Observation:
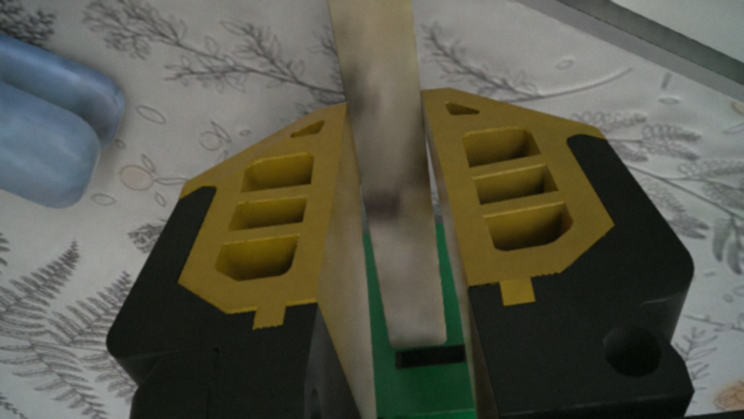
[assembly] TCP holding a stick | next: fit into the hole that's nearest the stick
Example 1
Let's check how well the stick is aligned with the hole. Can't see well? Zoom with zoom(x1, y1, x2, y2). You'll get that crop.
zoom(320, 179, 560, 419)
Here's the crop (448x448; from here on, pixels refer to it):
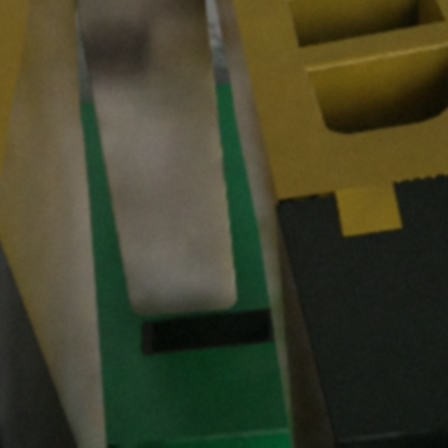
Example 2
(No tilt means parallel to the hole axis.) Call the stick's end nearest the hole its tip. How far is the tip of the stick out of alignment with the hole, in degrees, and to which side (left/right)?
4 degrees, left
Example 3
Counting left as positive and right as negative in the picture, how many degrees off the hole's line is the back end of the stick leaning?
-4°
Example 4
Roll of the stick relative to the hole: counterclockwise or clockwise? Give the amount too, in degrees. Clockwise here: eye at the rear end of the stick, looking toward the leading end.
counterclockwise, 2 deg
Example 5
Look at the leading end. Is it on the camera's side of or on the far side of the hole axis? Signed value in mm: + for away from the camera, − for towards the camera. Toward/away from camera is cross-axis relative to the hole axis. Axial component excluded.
2
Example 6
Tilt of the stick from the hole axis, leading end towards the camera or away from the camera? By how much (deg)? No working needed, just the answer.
away, 1 deg
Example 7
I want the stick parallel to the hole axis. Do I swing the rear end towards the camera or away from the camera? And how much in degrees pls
away, 1 deg
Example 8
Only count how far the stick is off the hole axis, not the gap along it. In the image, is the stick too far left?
Yes
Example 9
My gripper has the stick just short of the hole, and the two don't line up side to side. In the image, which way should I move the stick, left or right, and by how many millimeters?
Right, 2 mm
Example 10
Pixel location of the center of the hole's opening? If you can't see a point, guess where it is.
(209, 331)
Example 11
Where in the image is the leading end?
(184, 305)
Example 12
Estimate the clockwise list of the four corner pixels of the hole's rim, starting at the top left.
(151, 323), (267, 310), (270, 339), (151, 352)
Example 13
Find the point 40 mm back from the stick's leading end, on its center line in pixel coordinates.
(152, 83)
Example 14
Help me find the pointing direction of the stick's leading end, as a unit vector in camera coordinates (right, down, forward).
[0.13, 0.73, 0.67]
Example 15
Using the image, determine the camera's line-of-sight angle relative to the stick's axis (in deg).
38 deg
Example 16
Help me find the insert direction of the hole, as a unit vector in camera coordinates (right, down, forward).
[0.21, 0.73, 0.65]
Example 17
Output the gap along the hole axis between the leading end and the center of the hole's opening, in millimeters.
4 mm
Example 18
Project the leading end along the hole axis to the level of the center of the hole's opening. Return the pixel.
(188, 322)
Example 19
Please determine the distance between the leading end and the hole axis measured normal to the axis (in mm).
3 mm
